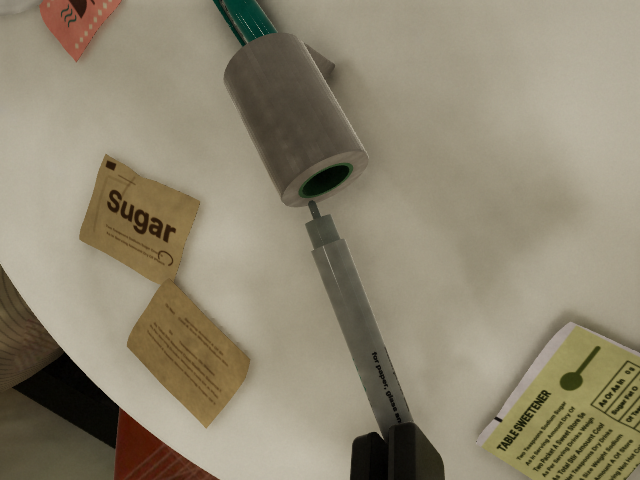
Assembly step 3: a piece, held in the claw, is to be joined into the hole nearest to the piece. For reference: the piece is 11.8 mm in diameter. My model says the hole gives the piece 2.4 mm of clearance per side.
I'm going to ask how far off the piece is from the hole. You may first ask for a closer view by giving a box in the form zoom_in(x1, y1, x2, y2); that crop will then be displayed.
zoom_in(230, 120, 460, 350)
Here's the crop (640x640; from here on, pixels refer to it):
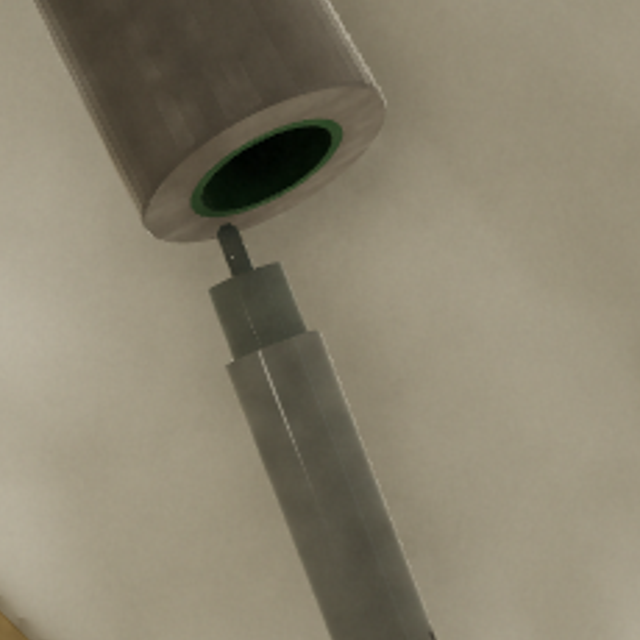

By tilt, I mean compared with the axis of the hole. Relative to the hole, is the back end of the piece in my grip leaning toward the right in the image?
No

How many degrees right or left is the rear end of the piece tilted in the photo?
7° left.

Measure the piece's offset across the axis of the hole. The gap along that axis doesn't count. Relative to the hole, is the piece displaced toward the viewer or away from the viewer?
Away from the viewer

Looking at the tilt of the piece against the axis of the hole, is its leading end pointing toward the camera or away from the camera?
Toward

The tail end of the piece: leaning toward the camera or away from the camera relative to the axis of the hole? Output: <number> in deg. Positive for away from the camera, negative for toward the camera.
+11

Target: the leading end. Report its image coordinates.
[224, 224]

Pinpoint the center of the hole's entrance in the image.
[267, 170]

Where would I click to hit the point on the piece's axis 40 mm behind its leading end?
[349, 550]

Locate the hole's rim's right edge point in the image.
[331, 135]

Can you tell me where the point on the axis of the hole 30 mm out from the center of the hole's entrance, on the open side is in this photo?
[389, 398]

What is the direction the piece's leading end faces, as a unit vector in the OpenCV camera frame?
[-0.36, -0.93, 0.07]

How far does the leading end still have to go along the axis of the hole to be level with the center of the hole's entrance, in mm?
2.6 mm

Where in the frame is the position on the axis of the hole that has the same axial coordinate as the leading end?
[277, 188]

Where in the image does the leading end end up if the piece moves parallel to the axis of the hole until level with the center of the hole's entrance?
[214, 205]

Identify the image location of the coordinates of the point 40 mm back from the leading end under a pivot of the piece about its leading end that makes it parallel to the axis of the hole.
[385, 535]
